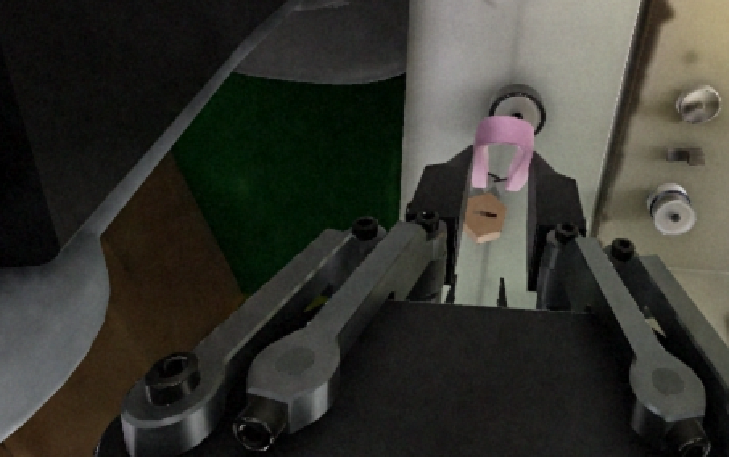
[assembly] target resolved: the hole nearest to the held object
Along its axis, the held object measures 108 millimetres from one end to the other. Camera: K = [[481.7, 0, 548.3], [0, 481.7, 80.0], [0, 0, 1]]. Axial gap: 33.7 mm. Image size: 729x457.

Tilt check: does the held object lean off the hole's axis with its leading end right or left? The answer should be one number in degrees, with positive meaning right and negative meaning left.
0

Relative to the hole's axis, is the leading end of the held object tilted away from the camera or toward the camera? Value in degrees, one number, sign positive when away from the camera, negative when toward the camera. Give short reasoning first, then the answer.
Leading end at (493, 193)
50 mm back along its center line: (498, 171)
If it were straight, that would be at (503, 150)
The difference has a component of 20.2 px toward the camera
At about 2.13 px/mm, that's 20.2 / 2.13 = 9.5 mm
Its tail end leans asin(9.5 / 50) = 11° that way, so its leading end points away from the camera
=> 11

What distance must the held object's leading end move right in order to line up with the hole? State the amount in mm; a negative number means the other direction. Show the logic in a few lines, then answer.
Leading end at (493, 193), hole at (484, 213)
Gap along the axis ≈ 33.7 mm
Pushed straight in, it lands at (489, 215)
Its miss has a component of 4.6 px right
Scale that way ≈ 1.74 px/mm
Offset = 4.6 / 1.74 = 2.6 mm
=> -2.6

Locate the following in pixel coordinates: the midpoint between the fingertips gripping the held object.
(502, 153)

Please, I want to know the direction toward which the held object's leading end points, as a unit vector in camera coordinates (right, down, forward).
[-0.14, 0.40, 0.90]

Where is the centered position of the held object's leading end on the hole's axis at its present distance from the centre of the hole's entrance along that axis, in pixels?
(489, 191)

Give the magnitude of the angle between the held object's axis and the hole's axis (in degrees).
11 degrees
